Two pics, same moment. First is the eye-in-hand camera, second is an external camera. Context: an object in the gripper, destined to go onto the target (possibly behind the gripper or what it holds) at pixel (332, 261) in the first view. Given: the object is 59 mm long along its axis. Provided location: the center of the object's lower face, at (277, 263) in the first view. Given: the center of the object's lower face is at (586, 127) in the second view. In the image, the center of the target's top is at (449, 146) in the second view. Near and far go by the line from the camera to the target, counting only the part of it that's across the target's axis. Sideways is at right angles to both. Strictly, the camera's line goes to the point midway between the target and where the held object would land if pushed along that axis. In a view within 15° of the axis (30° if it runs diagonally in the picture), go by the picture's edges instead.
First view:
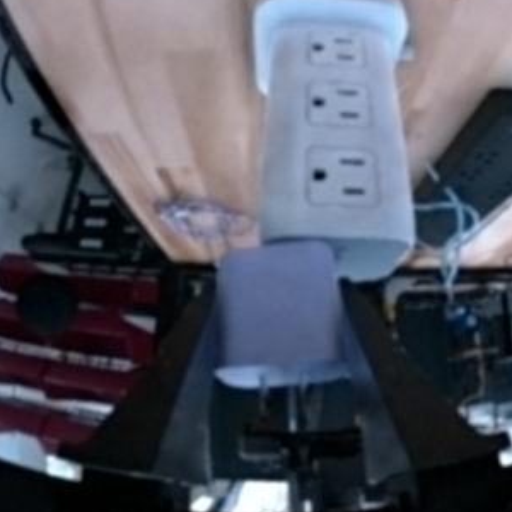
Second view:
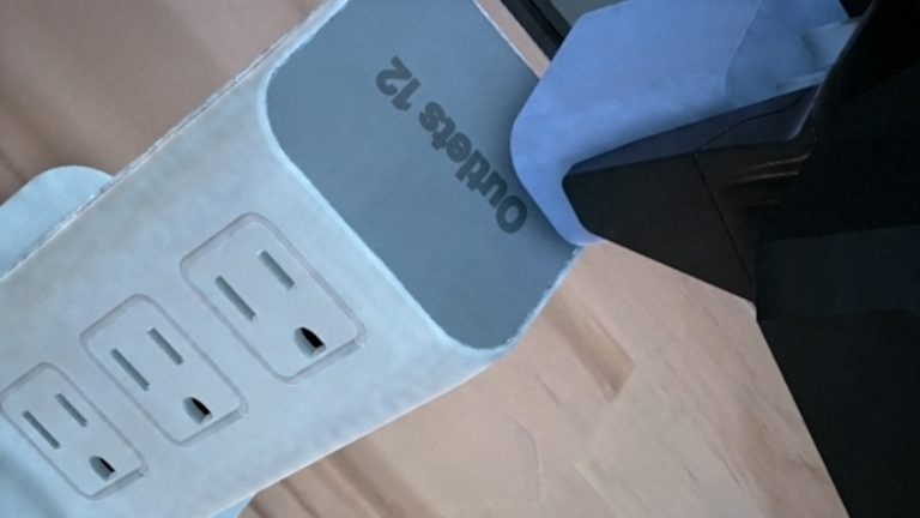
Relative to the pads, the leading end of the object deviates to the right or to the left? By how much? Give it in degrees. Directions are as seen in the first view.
1 degree left

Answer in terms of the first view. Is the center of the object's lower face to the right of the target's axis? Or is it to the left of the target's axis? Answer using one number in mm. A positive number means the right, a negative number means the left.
-22

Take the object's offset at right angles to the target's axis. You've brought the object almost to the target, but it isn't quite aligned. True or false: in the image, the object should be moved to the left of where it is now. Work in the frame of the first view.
False

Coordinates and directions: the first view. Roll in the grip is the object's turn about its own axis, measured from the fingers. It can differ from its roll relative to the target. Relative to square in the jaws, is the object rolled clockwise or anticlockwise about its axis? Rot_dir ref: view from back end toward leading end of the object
Anticlockwise

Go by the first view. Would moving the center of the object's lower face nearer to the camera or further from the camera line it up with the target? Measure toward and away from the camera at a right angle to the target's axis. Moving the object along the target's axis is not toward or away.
Further

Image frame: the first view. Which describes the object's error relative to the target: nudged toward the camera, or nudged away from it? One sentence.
It's nudged toward the camera.

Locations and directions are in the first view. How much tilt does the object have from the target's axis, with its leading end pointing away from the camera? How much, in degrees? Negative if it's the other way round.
14

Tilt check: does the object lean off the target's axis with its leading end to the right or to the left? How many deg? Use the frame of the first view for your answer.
4 degrees left

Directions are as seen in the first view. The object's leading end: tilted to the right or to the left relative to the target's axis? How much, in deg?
4 degrees left

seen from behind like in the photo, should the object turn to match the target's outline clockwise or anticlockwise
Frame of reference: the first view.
clockwise

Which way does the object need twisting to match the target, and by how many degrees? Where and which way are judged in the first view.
Clockwise, 8°

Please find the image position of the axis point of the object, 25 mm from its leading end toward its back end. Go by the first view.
(279, 325)

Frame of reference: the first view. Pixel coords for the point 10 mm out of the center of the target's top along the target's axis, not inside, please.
(332, 284)

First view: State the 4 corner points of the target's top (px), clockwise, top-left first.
(256, 233), (424, 237), (383, 280), (264, 279)

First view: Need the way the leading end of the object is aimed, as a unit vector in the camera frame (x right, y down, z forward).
[-0.10, -0.79, 0.61]

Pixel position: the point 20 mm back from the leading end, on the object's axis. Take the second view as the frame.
(680, 104)

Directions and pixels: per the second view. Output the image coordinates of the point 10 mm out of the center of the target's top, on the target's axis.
(487, 120)

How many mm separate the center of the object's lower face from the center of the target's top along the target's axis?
6 mm

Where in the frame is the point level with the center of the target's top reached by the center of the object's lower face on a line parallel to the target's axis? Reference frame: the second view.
(564, 141)

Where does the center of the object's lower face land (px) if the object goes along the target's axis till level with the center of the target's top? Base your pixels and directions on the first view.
(277, 248)
